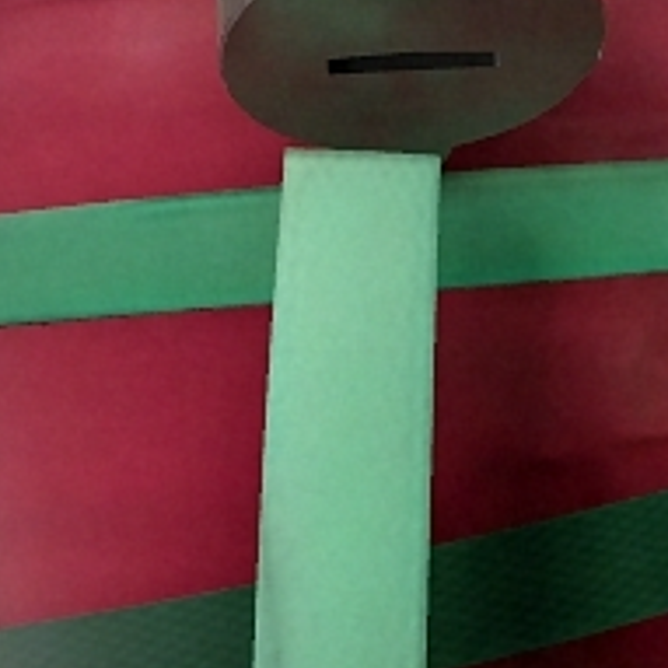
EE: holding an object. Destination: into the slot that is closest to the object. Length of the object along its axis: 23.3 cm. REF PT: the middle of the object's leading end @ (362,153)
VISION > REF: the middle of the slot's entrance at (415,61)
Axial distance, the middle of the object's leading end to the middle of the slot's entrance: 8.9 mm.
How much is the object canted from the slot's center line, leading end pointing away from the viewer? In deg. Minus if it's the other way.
1

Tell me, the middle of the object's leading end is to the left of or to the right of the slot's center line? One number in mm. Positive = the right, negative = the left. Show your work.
Leading end at (362,153), slot at (415,61)
Gap along the axis ≈ 8.9 mm
Pushed straight in, it lands at (355,81)
Its miss has a component of 61.9 px to the left
Scale that way ≈ 9.41 px/mm
Offset = 61.9 / 9.41 = 6.6 mm
Answer: -6.6

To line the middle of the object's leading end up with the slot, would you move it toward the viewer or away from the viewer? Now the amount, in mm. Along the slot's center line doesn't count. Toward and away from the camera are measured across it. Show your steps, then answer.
Leading end at (362,153), slot at (415,61)
Gap along the axis ≈ 8.9 mm
Pushed straight in, it lands at (355,81)
Its miss has a component of 13.8 px away from the viewer
Scale that way ≈ 5.1 px/mm
Offset = 13.8 / 5.1 = 2.7 mm
Answer: Toward, 2.7 mm

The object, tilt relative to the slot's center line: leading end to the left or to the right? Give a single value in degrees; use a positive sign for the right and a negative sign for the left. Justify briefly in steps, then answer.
Leading end at (362,153)
30 mm back along its center line: (350,438)
If it were straight, that would be at (391,438)
The difference has a component of 41.1 px to the left
At about 10.74 px/mm, that's 41.1 / 10.74 = 3.8 mm
Its tail end leans asin(3.8 / 30) = 7° that way, so its leading end points to the right
Answer: 7
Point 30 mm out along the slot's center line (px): (450,331)
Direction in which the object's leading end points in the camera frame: [0.03, -0.95, 0.30]
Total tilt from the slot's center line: 7°
